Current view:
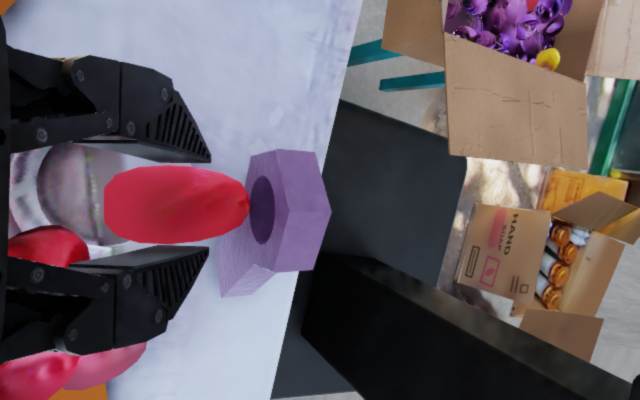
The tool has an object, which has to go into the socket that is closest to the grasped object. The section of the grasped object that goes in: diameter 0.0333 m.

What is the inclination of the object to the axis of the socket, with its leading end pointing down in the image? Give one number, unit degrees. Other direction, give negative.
-1
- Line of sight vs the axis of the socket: 69 deg

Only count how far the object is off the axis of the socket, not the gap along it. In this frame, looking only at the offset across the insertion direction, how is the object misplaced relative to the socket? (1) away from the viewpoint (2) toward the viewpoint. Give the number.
1

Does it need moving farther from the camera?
No.
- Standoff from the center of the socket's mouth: 1.6 mm
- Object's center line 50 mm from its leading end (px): (145, 204)
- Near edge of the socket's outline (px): (275, 210)
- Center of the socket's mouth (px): (261, 209)
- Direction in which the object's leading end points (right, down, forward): [0.91, 0.00, 0.41]

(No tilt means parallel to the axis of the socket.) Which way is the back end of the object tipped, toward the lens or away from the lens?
Away from the lens
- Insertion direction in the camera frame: [0.87, 0.02, 0.50]
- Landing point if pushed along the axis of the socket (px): (251, 203)
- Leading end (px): (248, 203)
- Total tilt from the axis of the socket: 6 deg
